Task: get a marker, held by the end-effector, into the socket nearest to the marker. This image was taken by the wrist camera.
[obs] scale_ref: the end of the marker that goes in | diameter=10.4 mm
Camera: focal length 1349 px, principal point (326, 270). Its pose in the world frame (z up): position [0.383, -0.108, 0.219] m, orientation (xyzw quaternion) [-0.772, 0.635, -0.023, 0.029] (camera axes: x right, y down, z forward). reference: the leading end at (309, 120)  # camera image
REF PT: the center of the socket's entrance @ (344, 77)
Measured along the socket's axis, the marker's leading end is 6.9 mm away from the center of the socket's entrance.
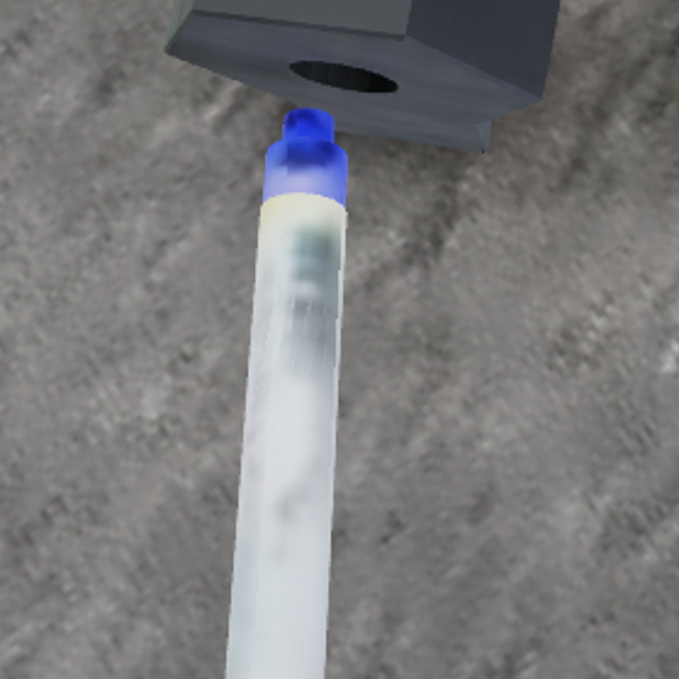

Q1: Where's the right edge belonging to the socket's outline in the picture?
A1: (399, 88)
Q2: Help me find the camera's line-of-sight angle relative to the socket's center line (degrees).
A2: 78
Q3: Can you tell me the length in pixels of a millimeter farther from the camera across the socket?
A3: 1.6
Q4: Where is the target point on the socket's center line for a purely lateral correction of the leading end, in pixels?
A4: (334, 127)
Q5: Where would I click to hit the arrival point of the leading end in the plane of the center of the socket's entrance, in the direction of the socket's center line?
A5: (319, 69)
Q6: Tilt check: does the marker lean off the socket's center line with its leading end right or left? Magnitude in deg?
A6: 7 degrees left
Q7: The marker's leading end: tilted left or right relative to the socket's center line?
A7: Left
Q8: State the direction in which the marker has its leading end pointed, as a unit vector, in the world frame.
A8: [0.94, 0.13, -0.31]
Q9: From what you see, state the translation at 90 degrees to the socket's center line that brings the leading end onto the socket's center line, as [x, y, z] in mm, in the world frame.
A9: [0.0, -3.3, -1.9]
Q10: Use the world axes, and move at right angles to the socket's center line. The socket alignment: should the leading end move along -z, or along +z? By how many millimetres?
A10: 1.9 mm -z
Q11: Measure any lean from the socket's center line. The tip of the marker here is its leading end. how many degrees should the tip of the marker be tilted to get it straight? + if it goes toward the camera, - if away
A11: +19°
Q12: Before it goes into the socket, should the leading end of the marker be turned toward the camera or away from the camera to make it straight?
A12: toward
